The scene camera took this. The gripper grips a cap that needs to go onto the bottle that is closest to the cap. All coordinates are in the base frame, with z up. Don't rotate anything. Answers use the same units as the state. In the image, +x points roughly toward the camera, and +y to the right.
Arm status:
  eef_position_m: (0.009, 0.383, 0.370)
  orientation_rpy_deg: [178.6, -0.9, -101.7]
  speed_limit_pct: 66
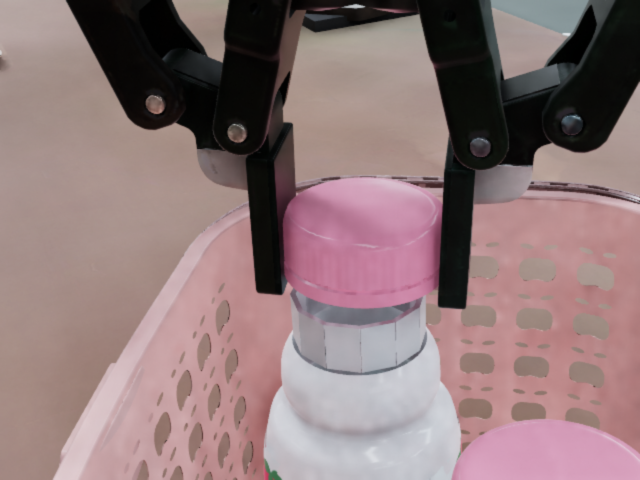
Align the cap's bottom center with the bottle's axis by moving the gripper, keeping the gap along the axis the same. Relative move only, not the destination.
(-0.003, -0.002, 0.000)
